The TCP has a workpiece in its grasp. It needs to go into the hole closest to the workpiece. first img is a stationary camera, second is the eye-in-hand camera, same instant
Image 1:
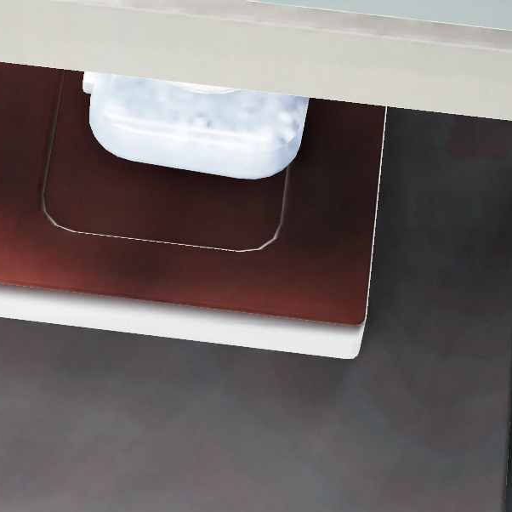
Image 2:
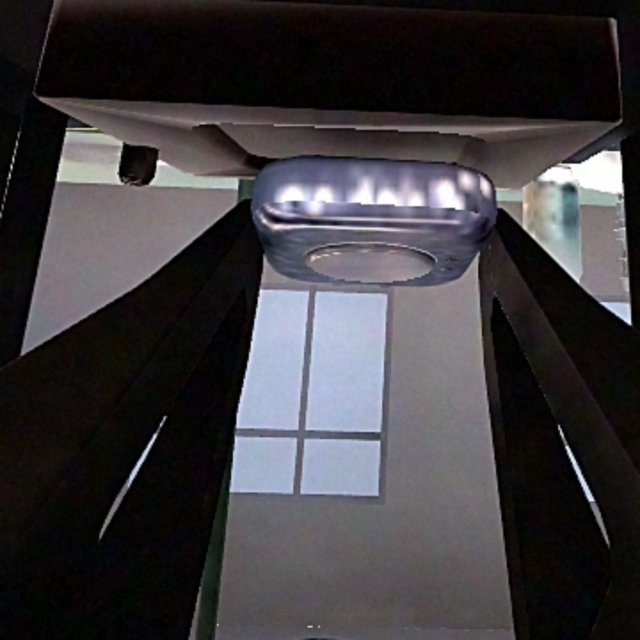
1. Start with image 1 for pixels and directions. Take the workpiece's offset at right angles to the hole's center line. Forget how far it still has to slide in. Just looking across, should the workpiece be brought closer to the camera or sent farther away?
closer

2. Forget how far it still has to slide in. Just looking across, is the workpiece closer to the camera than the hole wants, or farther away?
farther away
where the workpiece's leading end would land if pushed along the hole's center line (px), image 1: (204, 112)
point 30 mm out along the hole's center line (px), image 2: (335, 328)
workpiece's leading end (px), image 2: (373, 203)
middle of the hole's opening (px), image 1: (173, 121)
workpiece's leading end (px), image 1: (205, 88)
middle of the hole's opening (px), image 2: (346, 157)

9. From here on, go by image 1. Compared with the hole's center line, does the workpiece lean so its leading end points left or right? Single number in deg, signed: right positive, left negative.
-1.7

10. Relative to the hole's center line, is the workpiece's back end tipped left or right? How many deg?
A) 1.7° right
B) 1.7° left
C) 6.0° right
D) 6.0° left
A
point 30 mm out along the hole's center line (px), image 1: (176, 36)

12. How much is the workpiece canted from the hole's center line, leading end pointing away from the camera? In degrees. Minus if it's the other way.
-13.5

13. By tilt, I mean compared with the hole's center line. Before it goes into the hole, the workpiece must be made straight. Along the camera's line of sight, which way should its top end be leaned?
Toward the camera
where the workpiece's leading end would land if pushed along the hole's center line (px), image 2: (375, 155)

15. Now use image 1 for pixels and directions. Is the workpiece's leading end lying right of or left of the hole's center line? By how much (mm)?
5.8 mm right
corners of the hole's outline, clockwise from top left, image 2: (177, 121), (494, 135), (459, 181), (247, 172)
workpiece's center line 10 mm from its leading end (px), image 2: (370, 259)
